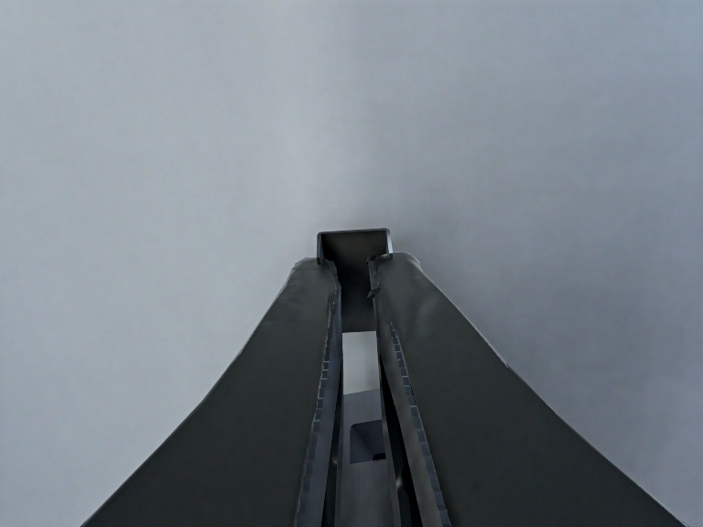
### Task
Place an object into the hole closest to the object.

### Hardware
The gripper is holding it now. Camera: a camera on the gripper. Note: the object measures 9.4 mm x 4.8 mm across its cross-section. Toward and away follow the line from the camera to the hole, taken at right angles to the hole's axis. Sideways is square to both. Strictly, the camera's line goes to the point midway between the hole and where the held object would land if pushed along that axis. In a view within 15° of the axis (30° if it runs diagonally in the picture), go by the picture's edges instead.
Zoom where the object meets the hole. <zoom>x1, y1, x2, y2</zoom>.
<zoom>210, 177, 560, 527</zoom>
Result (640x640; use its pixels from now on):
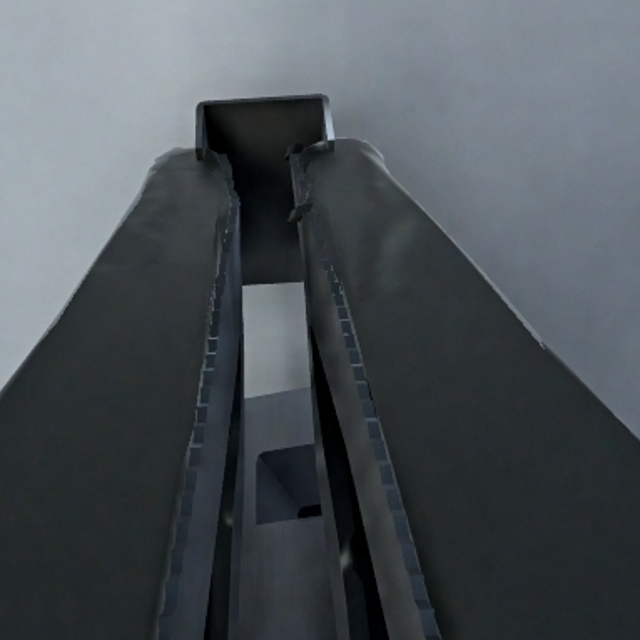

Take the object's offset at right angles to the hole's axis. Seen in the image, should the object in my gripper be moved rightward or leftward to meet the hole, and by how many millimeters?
Leftward, 5.1 mm

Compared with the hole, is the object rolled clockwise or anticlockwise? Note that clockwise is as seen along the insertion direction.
anticlockwise

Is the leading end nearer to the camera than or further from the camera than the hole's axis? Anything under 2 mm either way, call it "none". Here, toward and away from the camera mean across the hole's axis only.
further

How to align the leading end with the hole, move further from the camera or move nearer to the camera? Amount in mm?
7.8 mm nearer

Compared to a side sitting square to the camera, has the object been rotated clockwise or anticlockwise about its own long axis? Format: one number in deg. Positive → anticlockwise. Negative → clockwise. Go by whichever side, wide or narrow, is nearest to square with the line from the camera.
-1

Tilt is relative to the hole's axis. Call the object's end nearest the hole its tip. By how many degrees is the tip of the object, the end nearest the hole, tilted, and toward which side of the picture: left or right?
15° to the left

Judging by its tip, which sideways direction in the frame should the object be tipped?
Right
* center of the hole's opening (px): [316, 478]
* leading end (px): [275, 302]
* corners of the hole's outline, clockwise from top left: [256, 453], [374, 433], [381, 506], [256, 525]
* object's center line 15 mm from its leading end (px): [267, 180]
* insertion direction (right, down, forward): [0.33, 0.66, 0.67]
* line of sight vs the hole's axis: 29 degrees
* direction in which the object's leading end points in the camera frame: [0.05, 0.71, 0.70]

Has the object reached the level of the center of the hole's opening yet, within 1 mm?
no
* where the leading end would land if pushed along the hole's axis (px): [323, 384]
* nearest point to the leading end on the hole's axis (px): [263, 402]
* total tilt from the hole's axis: 16 degrees
